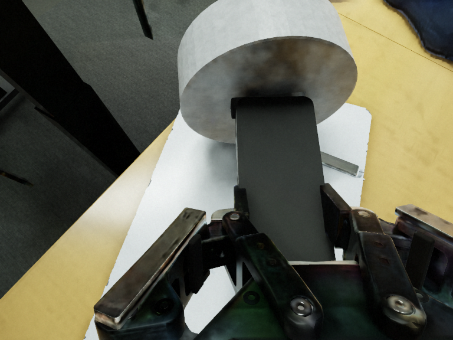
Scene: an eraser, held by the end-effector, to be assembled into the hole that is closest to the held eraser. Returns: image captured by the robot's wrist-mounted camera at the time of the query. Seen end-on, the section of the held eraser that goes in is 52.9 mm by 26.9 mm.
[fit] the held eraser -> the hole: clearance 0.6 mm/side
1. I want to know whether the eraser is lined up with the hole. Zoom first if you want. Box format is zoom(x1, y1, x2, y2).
zoom(130, 0, 390, 260)
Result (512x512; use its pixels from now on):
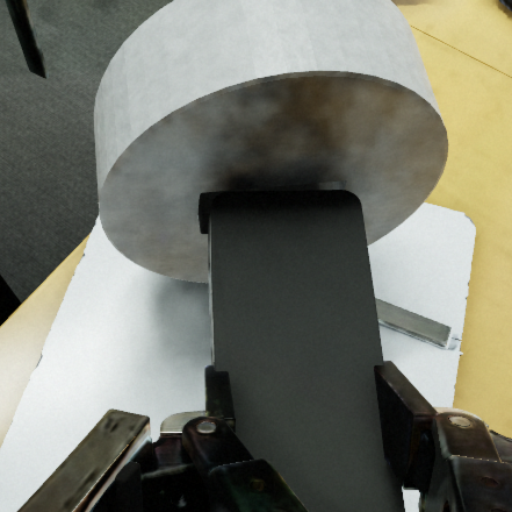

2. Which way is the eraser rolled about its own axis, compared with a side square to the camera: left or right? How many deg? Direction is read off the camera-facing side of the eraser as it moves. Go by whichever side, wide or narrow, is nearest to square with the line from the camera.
11° right

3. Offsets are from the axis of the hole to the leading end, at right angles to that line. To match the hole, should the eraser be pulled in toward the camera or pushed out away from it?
Pushed out

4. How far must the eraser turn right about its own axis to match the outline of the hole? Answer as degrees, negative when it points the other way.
+1

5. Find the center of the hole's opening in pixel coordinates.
(268, 209)

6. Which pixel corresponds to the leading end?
(279, 209)

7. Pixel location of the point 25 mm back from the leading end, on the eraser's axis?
(284, 271)

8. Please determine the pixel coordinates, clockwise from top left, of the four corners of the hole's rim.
(198, 193), (349, 179), (329, 223), (197, 235)

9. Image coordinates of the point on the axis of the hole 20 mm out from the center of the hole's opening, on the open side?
(277, 255)

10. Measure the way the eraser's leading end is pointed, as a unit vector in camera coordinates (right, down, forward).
[-0.01, -0.94, 0.33]

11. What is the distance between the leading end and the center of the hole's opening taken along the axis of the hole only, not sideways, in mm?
4.7

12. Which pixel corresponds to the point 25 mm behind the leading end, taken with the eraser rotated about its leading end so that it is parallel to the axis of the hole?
(291, 270)

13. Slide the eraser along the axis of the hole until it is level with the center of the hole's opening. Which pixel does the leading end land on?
(277, 198)
